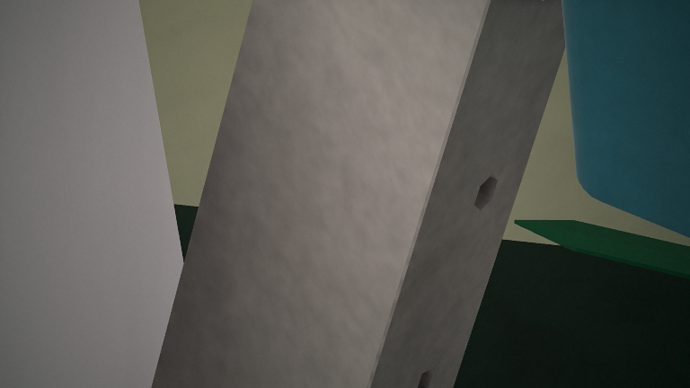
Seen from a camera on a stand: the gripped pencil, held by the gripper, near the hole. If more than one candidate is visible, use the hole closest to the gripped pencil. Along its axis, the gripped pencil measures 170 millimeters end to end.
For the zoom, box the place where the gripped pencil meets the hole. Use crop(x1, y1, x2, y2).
crop(430, 90, 650, 310)
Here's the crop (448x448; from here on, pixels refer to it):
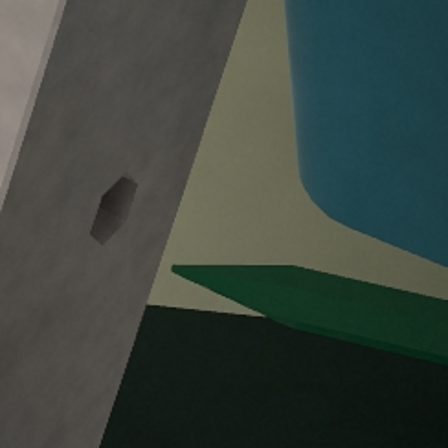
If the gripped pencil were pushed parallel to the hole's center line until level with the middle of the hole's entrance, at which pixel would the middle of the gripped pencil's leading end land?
[104, 234]
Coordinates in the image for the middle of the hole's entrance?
[114, 208]
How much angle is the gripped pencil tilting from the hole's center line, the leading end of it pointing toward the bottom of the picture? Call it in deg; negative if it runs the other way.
+11
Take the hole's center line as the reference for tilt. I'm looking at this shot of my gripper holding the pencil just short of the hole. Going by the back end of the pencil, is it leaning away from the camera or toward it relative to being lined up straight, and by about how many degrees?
Toward the camera, 16°
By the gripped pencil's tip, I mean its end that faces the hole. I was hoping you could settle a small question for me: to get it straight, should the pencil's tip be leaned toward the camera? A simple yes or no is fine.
Yes
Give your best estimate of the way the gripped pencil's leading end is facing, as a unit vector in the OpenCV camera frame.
[-0.72, -0.17, 0.67]
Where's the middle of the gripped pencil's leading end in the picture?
[173, 268]
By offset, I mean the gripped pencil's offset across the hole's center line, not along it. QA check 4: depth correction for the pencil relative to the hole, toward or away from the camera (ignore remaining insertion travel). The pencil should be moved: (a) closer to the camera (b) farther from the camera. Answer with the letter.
a
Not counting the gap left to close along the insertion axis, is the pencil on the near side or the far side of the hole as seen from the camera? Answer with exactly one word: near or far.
far
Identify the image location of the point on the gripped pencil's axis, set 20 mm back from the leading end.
[312, 301]
